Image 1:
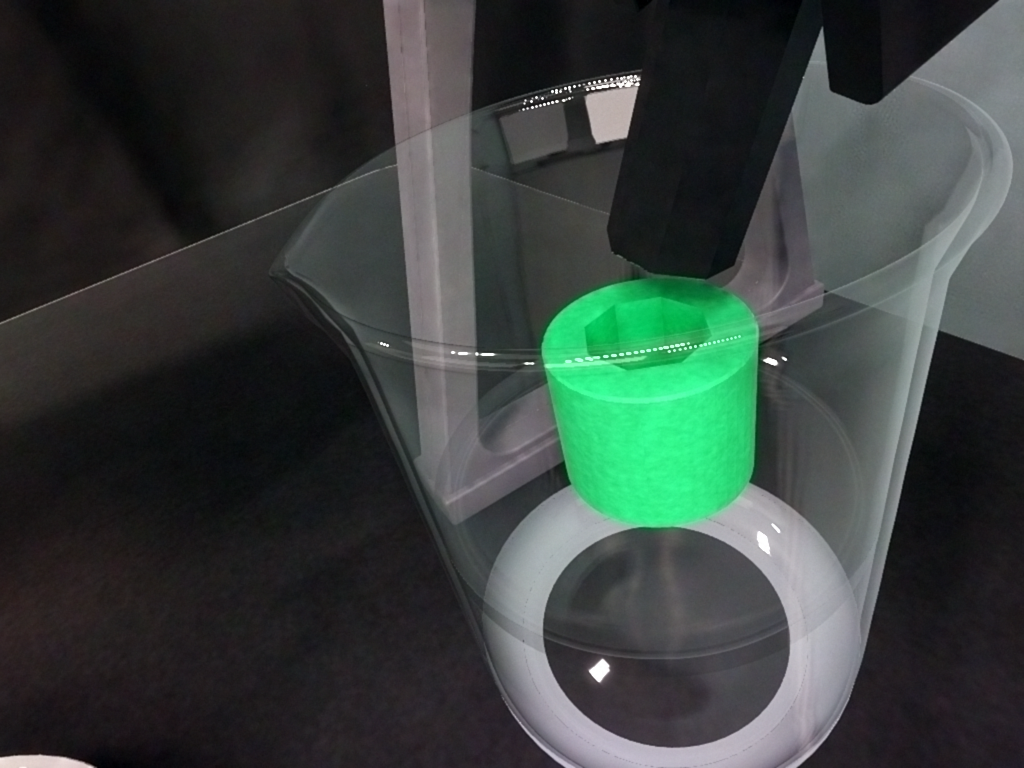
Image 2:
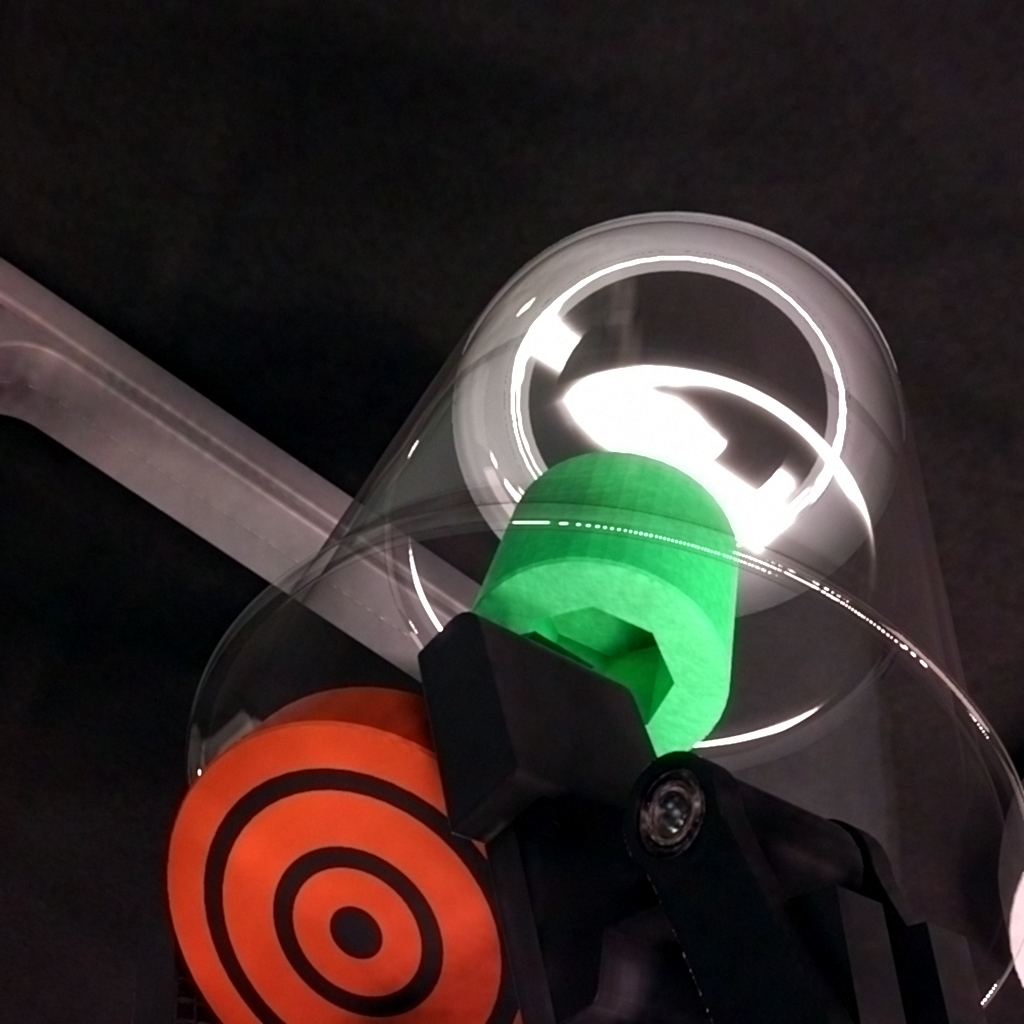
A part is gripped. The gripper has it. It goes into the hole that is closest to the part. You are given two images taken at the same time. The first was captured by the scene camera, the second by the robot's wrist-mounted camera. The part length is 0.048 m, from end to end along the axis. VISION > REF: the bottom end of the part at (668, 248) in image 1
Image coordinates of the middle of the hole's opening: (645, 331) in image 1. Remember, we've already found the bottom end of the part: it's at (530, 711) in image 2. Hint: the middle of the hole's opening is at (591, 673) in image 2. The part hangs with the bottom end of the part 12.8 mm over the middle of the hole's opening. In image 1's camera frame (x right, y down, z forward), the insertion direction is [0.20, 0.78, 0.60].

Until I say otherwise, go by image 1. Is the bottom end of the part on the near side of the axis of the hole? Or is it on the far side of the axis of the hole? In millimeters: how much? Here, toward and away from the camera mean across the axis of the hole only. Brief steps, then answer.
Image 1: leading end at (668, 248), hole at (645, 331)
Image 2: leading end at (530, 711), hole at (591, 673)
Let g be the gap along the axis, d the offset away from image 1's camera, and s the offset to the right in image 1
s ≈ 4.8 mm
In image 1 it looks 13.1 mm out along the axis: 0.83 g + 0.56 d - 0.01 s = 13.1
In image 2 it looks -6.3 mm across the axis (right is positive): -0.9 d - 0.44 s = -6.3
Solving: g = 12.7 mm, d = 4.7 mm
Answer: far side, 4.7 mm
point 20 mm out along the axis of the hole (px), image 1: (635, 224)
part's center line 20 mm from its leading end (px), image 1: (704, 124)
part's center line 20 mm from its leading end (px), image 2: (473, 783)
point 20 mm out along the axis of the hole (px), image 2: (566, 777)
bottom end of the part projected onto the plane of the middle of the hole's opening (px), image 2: (549, 648)
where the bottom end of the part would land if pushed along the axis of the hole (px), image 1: (672, 313)
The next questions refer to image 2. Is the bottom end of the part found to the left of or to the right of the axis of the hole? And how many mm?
left, 6.3 mm
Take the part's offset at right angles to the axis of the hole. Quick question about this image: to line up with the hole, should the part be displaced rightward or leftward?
It should be displaced rightward.
